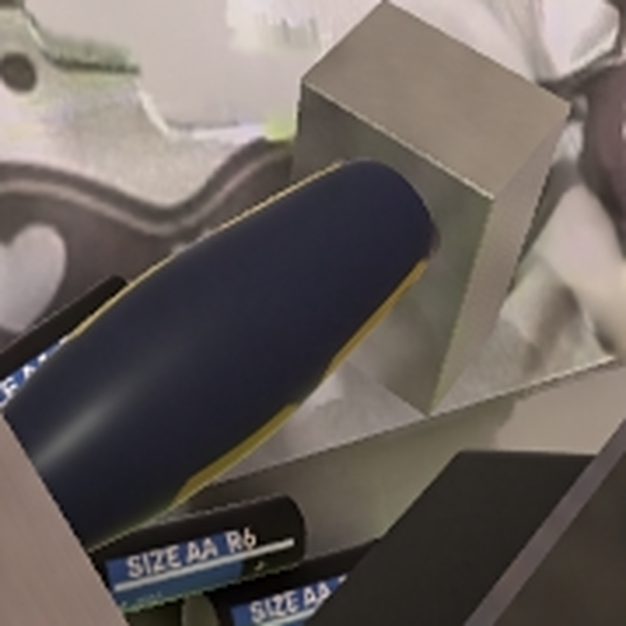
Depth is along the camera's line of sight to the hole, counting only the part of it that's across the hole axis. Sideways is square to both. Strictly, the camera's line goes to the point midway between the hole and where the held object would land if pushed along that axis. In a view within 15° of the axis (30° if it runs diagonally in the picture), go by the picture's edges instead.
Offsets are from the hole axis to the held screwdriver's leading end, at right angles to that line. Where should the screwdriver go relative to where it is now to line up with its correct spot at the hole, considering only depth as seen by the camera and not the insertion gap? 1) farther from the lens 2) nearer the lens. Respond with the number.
1

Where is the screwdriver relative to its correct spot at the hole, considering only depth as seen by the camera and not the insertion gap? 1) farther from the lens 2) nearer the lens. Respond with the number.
2

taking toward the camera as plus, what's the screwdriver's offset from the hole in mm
+18.7 mm

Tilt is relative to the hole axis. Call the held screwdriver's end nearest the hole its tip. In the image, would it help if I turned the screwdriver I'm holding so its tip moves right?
No

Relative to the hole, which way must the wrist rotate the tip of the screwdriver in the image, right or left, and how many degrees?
Left, 9 degrees

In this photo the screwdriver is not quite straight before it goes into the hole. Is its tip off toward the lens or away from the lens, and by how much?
Away from the lens, 2°

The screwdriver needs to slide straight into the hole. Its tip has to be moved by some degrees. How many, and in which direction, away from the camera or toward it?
2 degrees, toward the camera.

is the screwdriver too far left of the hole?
no

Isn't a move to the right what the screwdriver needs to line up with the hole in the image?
No
